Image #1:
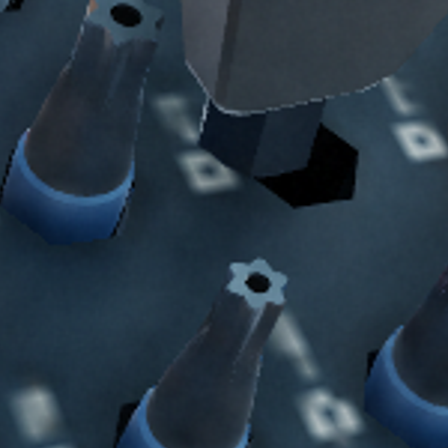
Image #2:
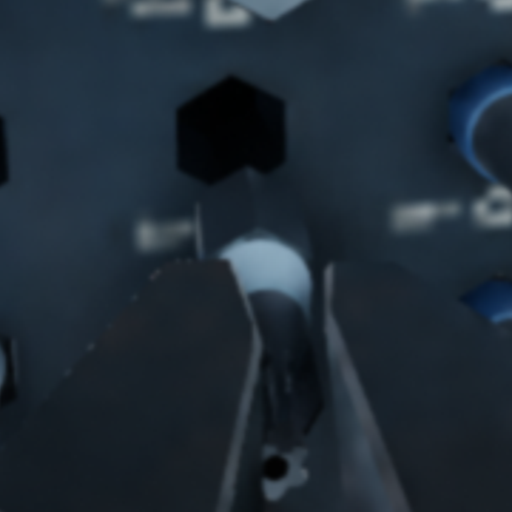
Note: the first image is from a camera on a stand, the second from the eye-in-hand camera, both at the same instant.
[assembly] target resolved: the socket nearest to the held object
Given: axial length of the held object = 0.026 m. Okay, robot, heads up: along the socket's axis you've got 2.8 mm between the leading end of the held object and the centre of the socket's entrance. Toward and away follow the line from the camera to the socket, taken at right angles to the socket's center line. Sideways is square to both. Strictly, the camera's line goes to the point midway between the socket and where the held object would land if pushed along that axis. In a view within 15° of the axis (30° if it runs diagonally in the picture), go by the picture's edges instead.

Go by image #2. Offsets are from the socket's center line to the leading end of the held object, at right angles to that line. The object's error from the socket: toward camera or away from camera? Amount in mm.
Away from camera, 4.2 mm.
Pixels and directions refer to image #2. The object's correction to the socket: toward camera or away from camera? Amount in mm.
Toward camera, 4.2 mm.
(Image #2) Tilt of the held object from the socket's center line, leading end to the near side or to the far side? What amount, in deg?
0 degrees
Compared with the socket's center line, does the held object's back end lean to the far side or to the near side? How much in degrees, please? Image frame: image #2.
0 degrees
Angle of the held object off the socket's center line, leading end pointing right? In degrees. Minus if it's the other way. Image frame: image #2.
6
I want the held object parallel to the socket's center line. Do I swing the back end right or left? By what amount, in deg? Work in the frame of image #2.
right, 6 degrees
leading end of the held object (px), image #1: [252, 143]
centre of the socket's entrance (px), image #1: [301, 160]
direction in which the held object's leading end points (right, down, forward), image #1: [-0.31, 0.74, 0.59]
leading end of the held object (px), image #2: [246, 215]
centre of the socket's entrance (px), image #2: [232, 135]
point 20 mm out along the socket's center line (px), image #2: [293, 264]
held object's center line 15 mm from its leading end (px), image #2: [266, 332]
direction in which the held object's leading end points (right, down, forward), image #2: [-0.04, -0.24, 0.97]
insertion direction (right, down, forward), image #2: [-0.14, -0.20, 0.97]
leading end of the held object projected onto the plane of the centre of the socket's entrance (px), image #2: [239, 198]
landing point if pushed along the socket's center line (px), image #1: [239, 174]
